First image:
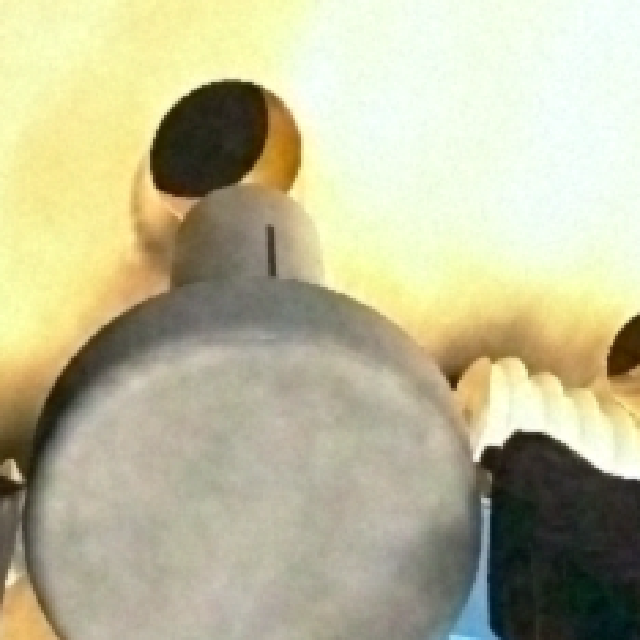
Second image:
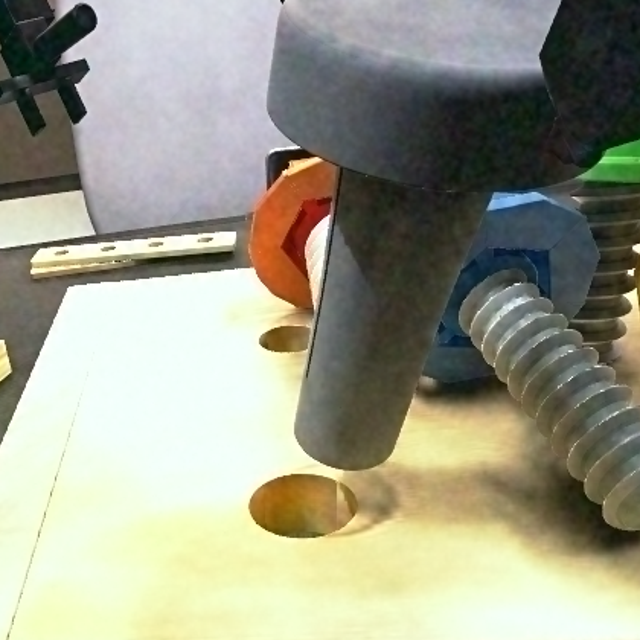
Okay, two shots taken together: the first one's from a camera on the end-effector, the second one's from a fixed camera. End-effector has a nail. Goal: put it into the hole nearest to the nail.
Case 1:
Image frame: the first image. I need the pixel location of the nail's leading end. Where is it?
(247, 251)

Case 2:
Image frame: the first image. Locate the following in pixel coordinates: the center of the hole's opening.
(226, 156)

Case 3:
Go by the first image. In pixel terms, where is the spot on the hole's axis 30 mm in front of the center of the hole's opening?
(318, 249)

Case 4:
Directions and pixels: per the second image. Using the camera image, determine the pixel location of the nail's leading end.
(343, 435)

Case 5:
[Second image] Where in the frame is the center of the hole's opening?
(302, 503)

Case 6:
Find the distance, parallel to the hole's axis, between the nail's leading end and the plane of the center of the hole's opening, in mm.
9.7 mm

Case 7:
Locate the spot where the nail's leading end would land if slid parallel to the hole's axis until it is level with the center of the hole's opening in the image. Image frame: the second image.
(344, 491)

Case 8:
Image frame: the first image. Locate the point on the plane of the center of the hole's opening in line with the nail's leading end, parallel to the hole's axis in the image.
(220, 221)

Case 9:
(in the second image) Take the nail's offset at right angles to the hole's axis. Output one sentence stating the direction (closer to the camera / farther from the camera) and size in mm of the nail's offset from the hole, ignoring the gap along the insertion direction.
The nail is 3.0 mm farther from the camera.

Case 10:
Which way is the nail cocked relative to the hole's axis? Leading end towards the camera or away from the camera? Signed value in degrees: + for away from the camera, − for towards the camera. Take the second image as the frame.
11

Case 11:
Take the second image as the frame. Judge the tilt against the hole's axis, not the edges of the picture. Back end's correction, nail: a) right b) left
b
